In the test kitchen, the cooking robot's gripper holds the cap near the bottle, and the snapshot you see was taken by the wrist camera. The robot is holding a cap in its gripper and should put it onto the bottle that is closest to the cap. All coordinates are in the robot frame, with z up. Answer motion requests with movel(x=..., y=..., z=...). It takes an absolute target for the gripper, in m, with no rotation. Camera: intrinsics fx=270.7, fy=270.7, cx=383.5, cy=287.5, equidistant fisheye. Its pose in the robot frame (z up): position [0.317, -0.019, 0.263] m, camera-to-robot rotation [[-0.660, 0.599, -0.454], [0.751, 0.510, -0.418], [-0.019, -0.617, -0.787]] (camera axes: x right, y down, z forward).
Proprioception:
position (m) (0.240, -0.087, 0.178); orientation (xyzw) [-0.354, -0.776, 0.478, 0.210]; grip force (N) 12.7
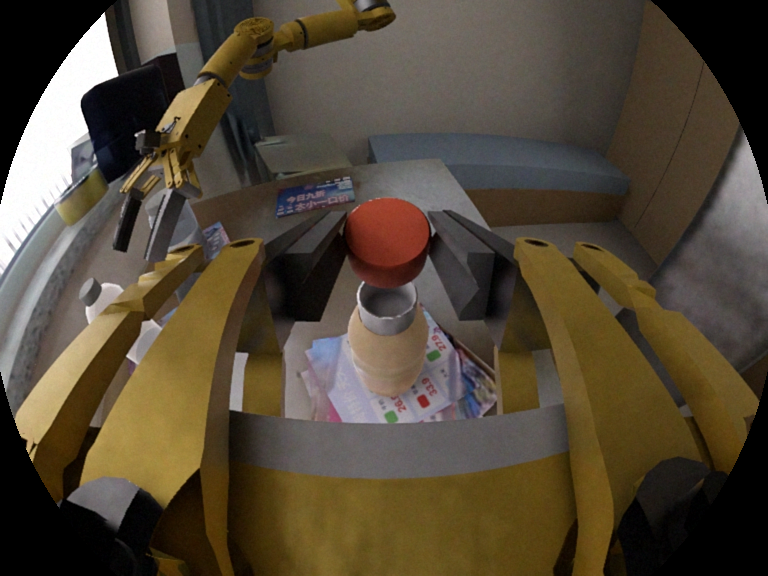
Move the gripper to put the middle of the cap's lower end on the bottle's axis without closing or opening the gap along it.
movel(x=0.242, y=-0.086, z=0.178)

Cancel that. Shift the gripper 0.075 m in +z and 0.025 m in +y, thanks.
movel(x=0.240, y=-0.062, z=0.253)
